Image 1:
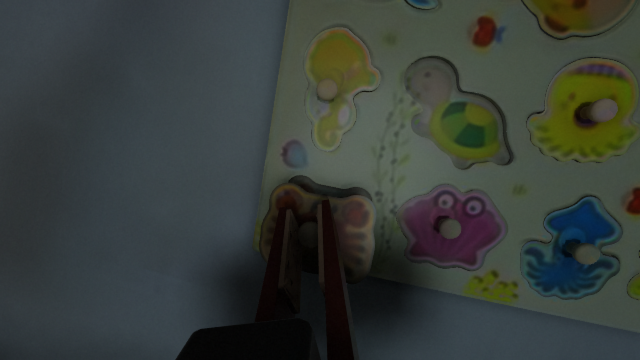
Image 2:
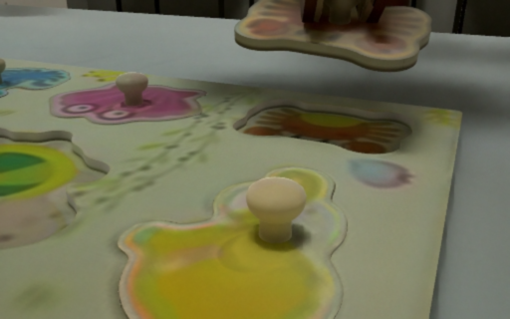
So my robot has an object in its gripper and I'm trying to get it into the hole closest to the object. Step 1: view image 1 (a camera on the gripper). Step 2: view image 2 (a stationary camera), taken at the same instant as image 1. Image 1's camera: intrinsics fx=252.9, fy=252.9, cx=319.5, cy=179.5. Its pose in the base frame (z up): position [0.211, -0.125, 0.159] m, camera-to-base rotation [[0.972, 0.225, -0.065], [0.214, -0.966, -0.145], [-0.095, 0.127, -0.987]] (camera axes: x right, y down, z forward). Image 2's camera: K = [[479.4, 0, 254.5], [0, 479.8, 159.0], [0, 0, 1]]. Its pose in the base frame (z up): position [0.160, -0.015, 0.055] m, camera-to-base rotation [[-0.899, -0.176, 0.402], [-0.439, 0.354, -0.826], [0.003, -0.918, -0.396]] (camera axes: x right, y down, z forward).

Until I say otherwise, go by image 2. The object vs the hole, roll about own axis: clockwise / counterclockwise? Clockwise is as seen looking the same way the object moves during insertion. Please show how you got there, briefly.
Across its leading end, its midline runs from (248, 19) to (427, 46)
Matched to the hole, that would run from (250, 17) to (426, 48)
So it's rolled about 3° counterclockwise
Answer: Counterclockwise

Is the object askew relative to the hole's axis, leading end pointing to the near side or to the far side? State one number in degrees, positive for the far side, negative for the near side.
14

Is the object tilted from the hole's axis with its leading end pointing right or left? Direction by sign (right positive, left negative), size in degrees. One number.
-1

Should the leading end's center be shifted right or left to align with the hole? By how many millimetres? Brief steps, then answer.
Leading end at (332, 32), hole at (323, 122)
Gap along the axis ≈ 31.0 mm
Pushed straight in, it lands at (326, 122)
Its miss has a component of 3.0 px right
Scale that way ≈ 2.87 px/mm
Offset = 3.0 / 2.87 = 1.0 mm
Answer: Left, 1.0 mm
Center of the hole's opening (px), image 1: (324, 214)
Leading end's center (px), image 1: (318, 230)
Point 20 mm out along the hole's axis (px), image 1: (321, 223)
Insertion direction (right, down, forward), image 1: [0.10, -0.13, 0.99]
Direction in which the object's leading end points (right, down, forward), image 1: [0.14, 0.12, 0.98]
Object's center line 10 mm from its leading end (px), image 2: (335, 1)
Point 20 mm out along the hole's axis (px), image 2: (326, 65)
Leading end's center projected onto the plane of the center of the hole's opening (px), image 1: (323, 214)
